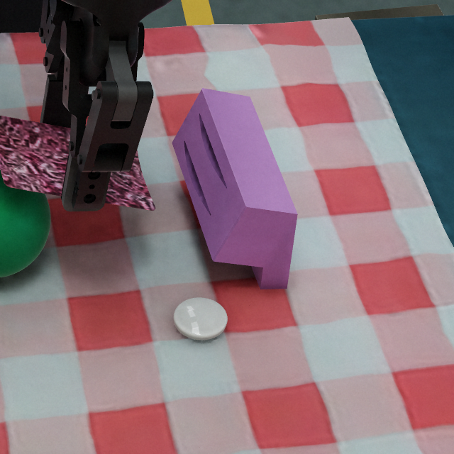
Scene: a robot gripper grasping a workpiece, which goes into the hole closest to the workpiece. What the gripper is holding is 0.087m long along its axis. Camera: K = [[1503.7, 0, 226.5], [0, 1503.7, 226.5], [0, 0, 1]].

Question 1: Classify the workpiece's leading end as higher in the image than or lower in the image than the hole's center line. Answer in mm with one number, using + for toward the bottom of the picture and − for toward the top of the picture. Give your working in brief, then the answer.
Leading end at (144, 176), hole at (195, 180)
Gap along the axis ≈ 29.3 mm
Pushed straight in, it lands at (192, 183)
Its miss has a component of 3.4 px toward the bottom of the picture
Scale that way ≈ 1.8 px/mm
Offset = 3.4 / 1.8 = 1.9 mm
Answer: +1.9

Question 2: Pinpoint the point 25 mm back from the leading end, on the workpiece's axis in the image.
(103, 169)

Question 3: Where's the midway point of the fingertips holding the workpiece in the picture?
(71, 164)

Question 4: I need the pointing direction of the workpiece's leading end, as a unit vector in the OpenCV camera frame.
[0.87, 0.14, 0.47]

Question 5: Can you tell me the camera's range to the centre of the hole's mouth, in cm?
83.7 cm

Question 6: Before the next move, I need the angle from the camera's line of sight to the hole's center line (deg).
63

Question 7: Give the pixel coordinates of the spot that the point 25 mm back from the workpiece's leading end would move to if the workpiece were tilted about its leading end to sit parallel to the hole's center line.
(103, 170)
